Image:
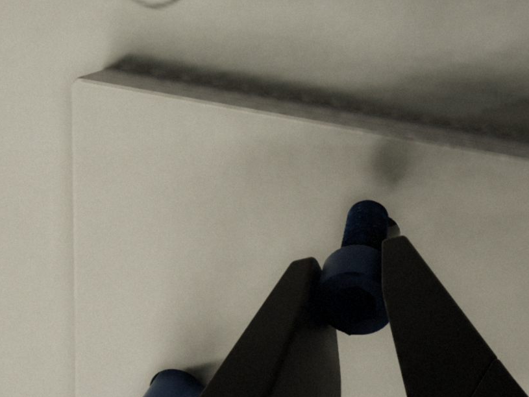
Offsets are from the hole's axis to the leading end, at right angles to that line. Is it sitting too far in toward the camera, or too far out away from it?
Too far in toward the camera

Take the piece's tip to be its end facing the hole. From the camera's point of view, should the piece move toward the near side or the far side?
Toward the far side.

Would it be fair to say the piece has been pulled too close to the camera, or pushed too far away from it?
pulled

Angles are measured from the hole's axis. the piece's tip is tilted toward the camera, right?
yes

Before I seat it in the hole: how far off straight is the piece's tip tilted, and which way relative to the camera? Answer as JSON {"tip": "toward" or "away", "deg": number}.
{"tip": "toward", "deg": 6.1}

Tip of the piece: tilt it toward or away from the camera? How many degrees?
Away, 6.1°

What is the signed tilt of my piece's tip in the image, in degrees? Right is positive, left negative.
-4.0°

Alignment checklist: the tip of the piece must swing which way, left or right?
right

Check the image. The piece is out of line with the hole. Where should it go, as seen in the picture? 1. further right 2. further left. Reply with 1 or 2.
1

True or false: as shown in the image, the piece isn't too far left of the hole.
False

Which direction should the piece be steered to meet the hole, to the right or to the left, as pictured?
It should be steered to the right.
